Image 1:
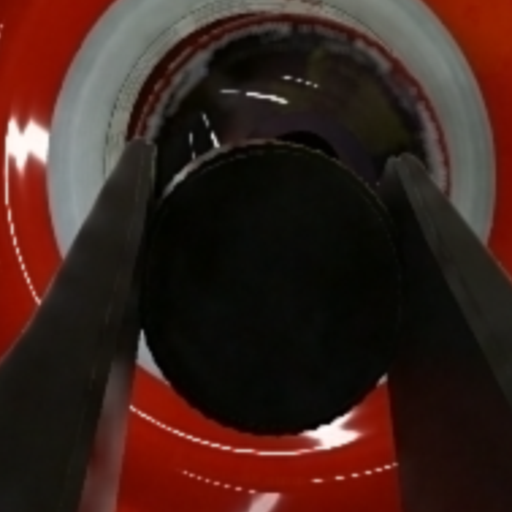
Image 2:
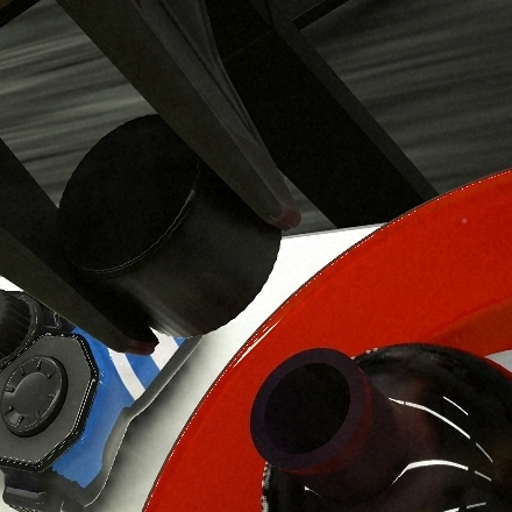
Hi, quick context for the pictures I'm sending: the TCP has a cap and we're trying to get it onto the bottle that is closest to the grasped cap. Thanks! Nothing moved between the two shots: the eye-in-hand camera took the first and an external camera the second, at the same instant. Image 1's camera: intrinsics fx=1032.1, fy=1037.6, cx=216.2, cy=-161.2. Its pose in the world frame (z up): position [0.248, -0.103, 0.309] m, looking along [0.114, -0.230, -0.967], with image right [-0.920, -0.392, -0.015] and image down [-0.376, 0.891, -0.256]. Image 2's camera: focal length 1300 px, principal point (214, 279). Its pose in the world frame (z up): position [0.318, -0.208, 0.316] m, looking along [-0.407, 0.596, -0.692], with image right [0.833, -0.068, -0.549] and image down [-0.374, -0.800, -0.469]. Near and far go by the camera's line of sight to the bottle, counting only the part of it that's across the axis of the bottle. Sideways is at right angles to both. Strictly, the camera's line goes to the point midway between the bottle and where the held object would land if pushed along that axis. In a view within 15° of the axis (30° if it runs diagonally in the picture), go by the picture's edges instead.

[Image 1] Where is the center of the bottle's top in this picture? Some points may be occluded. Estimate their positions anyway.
(302, 188)
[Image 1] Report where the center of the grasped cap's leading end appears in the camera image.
(260, 261)
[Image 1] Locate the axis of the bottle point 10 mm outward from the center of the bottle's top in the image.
(307, 194)
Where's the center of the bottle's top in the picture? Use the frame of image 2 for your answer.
(305, 407)
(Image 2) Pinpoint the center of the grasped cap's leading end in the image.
(207, 257)
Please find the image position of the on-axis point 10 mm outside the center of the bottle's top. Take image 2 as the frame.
(275, 382)
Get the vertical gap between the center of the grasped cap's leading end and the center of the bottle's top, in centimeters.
3.57 cm
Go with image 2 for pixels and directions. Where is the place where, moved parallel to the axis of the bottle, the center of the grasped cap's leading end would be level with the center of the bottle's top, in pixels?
(324, 358)
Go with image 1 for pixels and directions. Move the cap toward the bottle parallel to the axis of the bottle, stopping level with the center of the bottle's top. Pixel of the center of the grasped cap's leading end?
(254, 227)
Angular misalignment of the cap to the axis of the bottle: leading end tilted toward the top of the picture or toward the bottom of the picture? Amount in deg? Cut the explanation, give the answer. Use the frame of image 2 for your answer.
up, 3°
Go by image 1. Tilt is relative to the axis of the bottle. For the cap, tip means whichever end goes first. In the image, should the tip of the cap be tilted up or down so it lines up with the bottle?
up
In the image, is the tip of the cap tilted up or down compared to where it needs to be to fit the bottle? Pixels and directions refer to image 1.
down
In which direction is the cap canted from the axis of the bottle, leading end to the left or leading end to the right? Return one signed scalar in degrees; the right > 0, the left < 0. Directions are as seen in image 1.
-3
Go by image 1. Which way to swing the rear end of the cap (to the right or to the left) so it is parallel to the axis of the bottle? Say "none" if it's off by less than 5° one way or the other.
none
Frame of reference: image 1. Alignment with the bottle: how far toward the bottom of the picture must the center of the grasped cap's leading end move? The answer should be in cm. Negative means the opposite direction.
-0.54
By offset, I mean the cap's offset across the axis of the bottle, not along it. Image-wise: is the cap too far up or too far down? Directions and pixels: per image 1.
Too far down
